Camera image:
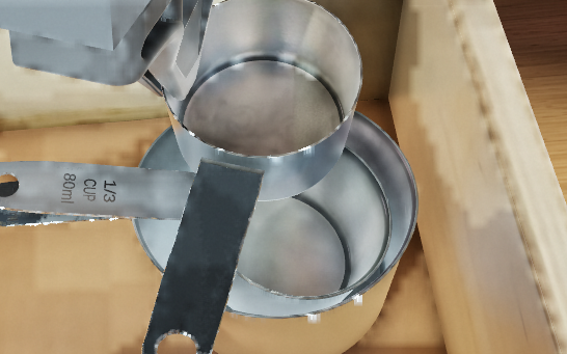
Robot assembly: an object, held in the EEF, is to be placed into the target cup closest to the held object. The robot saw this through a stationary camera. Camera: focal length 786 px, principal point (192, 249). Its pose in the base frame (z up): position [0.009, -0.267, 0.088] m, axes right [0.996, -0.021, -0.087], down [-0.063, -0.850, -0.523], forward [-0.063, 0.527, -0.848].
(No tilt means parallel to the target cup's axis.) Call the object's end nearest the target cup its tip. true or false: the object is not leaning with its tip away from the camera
false

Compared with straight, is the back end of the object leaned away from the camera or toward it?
Toward the camera

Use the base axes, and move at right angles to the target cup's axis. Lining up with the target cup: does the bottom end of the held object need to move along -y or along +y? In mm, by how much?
-y, 21.7 mm

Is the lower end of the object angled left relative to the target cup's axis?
yes

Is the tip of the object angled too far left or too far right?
Too far left

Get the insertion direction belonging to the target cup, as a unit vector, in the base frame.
[0.00, 0.00, -1.00]

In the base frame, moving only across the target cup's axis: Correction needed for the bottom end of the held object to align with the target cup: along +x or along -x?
+x

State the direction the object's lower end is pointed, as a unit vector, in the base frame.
[-0.03, 0.13, -0.99]

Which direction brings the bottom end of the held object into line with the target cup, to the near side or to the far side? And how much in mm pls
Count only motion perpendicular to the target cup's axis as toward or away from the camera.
near side, 21.5 mm

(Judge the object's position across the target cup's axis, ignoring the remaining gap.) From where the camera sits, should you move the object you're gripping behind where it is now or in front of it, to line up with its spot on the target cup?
In front
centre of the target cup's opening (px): (271, 193)
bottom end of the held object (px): (261, 129)
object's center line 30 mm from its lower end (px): (265, 70)
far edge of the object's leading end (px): (261, 61)
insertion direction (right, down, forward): [0.09, 0.52, 0.85]
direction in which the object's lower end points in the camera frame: [0.05, 0.41, 0.91]
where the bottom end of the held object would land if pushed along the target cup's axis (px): (261, 138)
